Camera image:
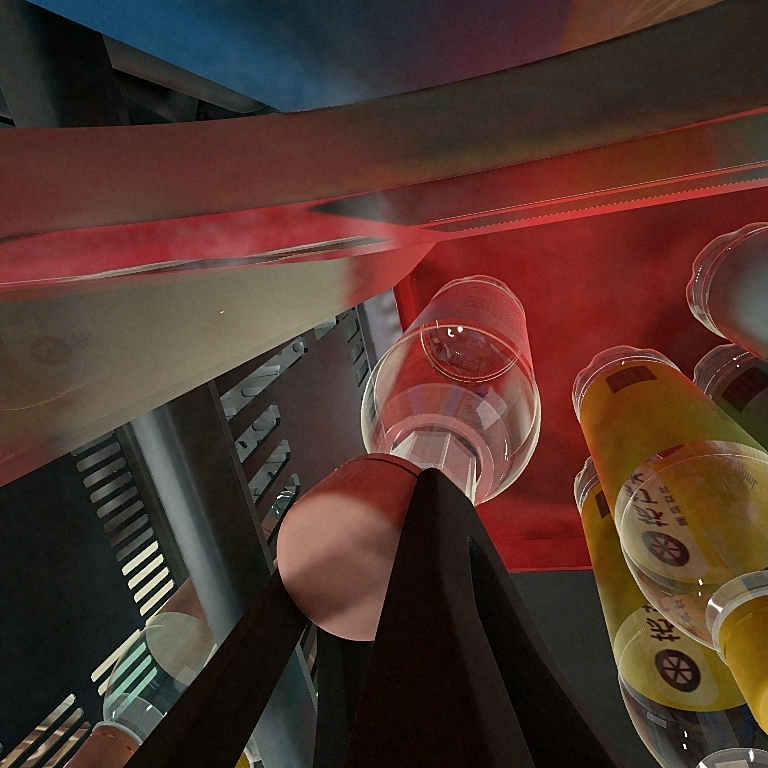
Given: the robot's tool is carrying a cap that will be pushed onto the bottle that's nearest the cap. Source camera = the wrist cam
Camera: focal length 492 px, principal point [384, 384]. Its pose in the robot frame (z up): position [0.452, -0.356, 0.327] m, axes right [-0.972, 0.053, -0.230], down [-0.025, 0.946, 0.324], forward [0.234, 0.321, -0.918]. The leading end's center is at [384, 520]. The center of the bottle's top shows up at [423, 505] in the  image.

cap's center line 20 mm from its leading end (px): [344, 568]
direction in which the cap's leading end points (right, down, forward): [0.34, -0.17, 0.92]
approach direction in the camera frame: [0.23, -0.32, 0.92]
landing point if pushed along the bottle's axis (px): [396, 489]

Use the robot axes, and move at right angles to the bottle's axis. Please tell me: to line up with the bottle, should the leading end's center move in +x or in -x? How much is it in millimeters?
-x, 6.2 mm

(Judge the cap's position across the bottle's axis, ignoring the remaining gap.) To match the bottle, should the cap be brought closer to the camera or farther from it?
Farther

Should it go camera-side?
No.

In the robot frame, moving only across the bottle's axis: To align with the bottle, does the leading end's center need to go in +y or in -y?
+y

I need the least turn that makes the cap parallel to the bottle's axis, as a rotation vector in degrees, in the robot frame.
[-9, -7, 0]

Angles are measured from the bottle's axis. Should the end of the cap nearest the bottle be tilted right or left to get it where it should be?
left

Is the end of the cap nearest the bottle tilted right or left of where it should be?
right

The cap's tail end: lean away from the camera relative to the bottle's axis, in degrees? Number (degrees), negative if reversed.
-7

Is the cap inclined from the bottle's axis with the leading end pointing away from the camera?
yes

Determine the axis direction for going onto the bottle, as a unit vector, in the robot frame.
[0.00, 0.00, -1.00]

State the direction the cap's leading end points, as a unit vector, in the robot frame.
[-0.11, 0.16, -0.98]
